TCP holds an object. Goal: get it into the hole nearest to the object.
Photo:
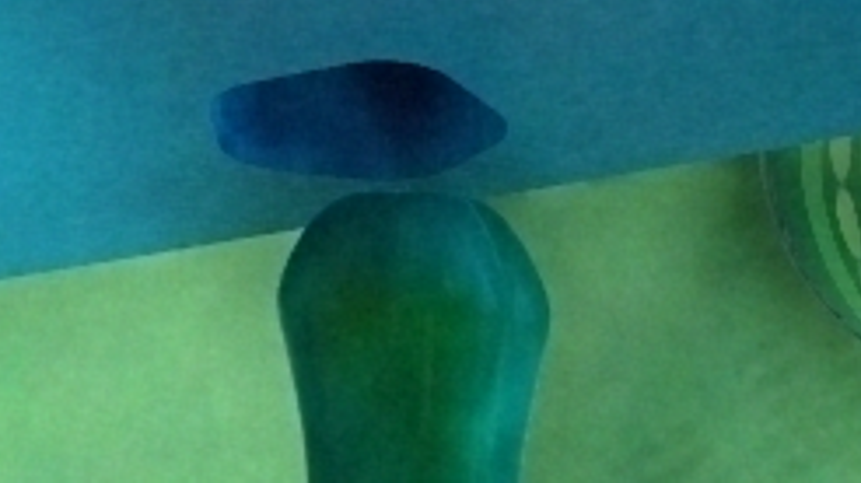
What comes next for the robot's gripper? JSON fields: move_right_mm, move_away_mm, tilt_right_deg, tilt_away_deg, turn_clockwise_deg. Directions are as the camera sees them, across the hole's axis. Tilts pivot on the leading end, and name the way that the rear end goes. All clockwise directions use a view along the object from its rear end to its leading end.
{"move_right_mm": -3.4, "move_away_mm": -6.6, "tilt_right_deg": 0, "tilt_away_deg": -12, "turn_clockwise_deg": 0}
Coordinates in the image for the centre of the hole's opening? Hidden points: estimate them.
[358, 124]
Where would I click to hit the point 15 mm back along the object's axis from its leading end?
[408, 435]
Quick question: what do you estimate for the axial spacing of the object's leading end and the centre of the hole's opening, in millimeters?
2.1 mm
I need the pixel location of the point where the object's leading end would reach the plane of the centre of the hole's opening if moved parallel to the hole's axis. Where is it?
[410, 164]
